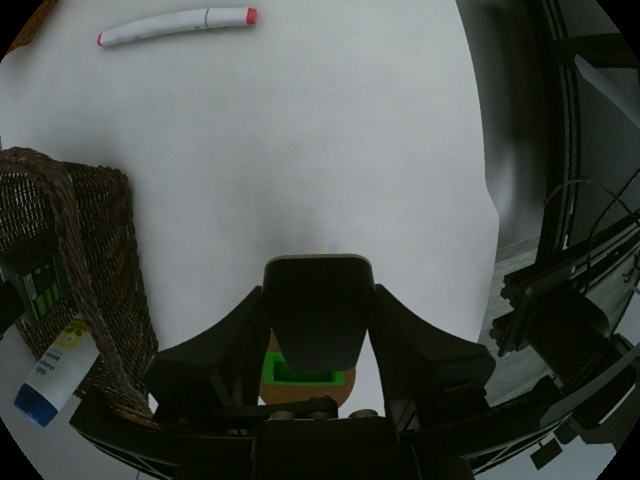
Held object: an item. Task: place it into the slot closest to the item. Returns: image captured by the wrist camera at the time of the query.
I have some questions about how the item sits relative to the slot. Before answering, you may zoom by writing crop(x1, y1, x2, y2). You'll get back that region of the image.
crop(220, 210, 440, 430)
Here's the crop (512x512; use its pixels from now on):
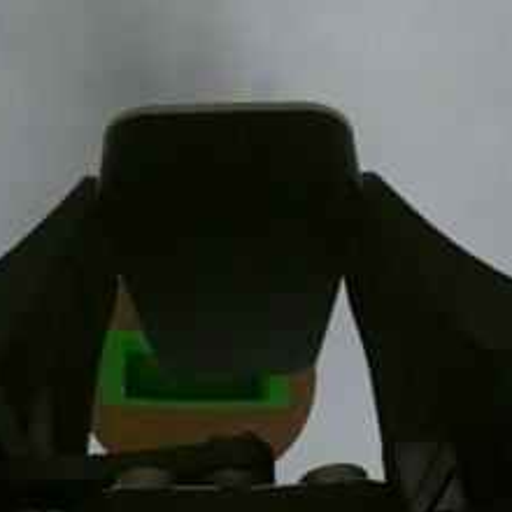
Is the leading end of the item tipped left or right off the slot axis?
Right
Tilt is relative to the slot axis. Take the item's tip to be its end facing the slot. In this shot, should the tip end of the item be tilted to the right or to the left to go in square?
It should be tilted to the left.
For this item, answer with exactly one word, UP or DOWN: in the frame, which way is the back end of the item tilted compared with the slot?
UP
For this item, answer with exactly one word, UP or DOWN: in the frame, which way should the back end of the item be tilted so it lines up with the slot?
DOWN
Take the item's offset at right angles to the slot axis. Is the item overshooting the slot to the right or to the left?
right
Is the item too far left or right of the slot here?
right
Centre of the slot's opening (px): (196,370)
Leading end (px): (236,353)
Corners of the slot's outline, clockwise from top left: (122,338), (268,341), (271,399), (120,397)
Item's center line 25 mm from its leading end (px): (235,325)
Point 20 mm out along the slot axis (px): (199,357)
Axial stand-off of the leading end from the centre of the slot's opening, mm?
Can't tell exactly from nearly end-on: about 24 to 47 mm. A side view would settle it.
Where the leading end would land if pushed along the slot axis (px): (227,371)
